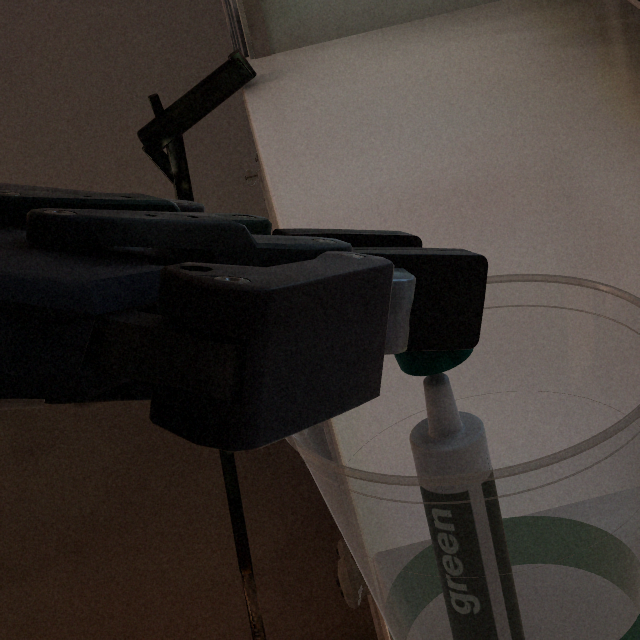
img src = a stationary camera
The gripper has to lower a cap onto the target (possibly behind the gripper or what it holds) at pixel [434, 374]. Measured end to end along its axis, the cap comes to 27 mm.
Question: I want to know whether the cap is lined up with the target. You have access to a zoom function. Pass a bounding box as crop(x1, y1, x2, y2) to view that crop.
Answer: crop(380, 300, 490, 410)
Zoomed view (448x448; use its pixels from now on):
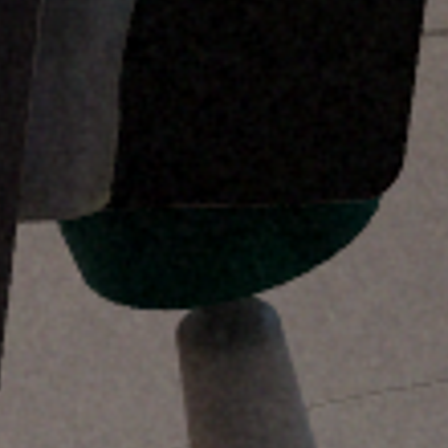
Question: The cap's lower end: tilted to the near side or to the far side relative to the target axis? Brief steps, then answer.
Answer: If it were straight, the cap would be seen about 62° from end-on
It's seen about 60° from end-on
Its back end leans 62 - 60 = 2° to the near side, so its lower end points to the far side
Answer: Far side
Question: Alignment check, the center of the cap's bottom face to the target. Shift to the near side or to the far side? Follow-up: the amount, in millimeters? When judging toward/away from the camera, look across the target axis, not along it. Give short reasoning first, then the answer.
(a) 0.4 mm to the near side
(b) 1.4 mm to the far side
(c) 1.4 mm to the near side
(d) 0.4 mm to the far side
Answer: Lower end at (233, 231), target at (222, 301)
Gap along the axis ≈ 3.6 mm
Pushed straight on, it lands at (244, 285)
Its miss has a component of 11.6 px to the far side
Scale that way ≈ 8.5 px/mm
Offset = 11.6 / 8.5 = 1.4 mm
Answer: c
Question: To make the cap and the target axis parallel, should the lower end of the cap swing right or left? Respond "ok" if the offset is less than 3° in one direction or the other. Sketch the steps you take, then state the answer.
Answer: Lower end at (233, 231)
10 mm back along its center line: (175, 87)
If it were straight, that would be at (202, 77)
The difference has a component of 28.6 px left
At about 17.88 px/mm, that's 28.6 / 17.88 = 1.6 mm
Its back end leans asin(1.6 / 10) = 9° that way, so its lower end points right
Answer: Left
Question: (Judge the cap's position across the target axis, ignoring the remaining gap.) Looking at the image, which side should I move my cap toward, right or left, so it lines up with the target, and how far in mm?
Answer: Left, 1.4 mm
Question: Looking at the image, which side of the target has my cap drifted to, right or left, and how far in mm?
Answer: Right, 1.4 mm
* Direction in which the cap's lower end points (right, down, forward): [0.36, 0.81, 0.46]
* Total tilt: 9°
